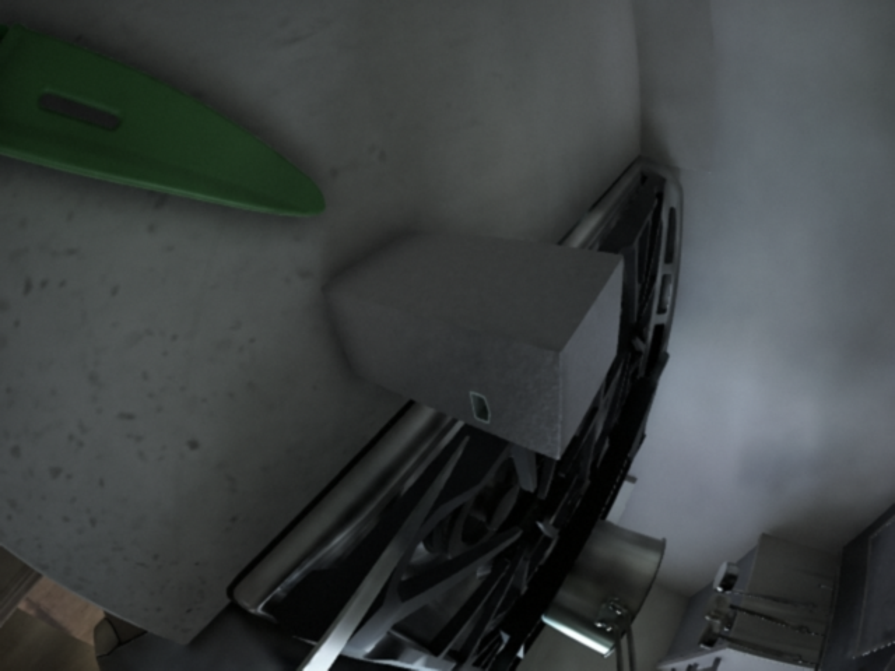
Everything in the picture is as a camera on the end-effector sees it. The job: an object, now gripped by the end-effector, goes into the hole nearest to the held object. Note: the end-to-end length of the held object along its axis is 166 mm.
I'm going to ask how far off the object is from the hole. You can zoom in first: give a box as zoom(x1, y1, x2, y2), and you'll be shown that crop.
zoom(370, 340, 590, 560)
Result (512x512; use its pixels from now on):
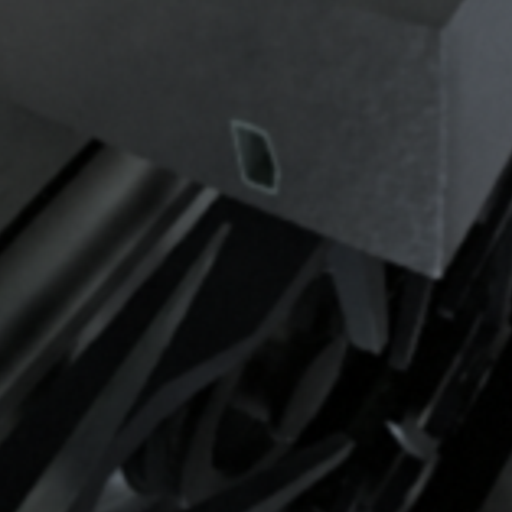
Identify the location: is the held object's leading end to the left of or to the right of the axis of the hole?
Right
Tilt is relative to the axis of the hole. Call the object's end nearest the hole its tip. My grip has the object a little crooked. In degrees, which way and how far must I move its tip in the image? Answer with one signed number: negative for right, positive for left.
-8°
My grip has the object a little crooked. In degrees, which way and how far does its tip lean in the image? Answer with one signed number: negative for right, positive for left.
8°
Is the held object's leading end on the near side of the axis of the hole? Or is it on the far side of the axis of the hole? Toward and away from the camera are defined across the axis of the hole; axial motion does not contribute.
Near side
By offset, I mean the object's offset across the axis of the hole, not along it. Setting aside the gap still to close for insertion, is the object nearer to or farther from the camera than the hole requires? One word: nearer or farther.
nearer
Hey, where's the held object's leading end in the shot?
(227, 223)
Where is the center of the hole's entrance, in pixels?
(257, 159)
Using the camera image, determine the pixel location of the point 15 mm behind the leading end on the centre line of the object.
(152, 347)
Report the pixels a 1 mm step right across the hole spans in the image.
9.0
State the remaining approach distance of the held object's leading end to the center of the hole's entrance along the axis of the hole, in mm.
12.4 mm
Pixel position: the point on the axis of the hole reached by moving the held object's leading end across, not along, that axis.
(191, 236)
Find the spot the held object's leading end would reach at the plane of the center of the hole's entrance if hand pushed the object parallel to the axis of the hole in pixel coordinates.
(295, 141)
